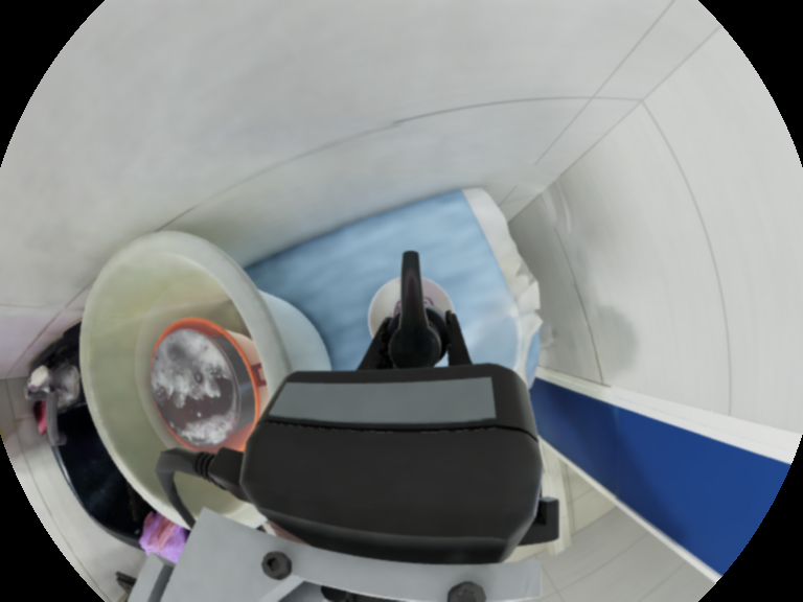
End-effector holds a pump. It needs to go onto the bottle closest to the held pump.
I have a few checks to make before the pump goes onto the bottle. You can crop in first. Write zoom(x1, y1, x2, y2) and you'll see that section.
zoom(380, 280, 500, 400)
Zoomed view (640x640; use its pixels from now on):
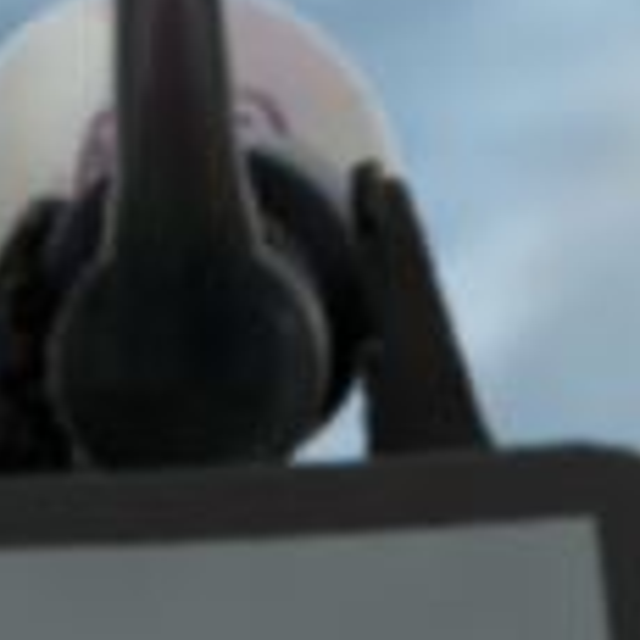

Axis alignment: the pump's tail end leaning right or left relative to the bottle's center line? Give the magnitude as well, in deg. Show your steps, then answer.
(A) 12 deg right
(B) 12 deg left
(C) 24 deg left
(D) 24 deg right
Leading end at (229, 281)
30 mm back along its center line: (179, 338)
If it were straight, that would be at (261, 298)
The difference has a component of 80.9 px left
At about 12.63 px/mm, that's 80.9 / 12.63 = 6.4 mm
Its tail end leans asin(6.4 / 30) = 12° that way, so its leading end points right
Answer: B

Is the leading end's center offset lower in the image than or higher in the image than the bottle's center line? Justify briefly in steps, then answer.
Leading end at (229, 281), bottle at (192, 192)
Gap along the axis ≈ 6.7 mm
Pushed straight on, it lands at (224, 278)
Its miss has a component of 86.1 px down in the image
Scale that way ≈ 9.77 px/mm
Offset = 86.1 / 9.77 = 8.8 mm
Answer: Lower

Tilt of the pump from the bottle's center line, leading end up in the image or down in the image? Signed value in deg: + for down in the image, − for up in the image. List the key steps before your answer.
Leading end at (229, 281)
30 mm back along its center line: (179, 338)
If it were straight, that would be at (261, 298)
The difference has a component of 40.3 px down in the image
At about 12.61 px/mm, that's 40.3 / 12.61 = 3.2 mm
Its tail end leans asin(3.2 / 30) = 6° that way, so its leading end points up in the image
Answer: -6

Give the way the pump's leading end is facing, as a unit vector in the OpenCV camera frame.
[0.20, -0.04, 0.98]

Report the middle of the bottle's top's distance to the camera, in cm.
15.9 cm

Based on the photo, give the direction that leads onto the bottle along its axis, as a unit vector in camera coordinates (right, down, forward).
[-0.01, 0.06, 1.00]

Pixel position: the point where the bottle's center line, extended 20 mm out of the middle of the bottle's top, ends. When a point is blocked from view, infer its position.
(205, 189)

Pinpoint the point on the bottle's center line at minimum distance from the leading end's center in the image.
(196, 191)
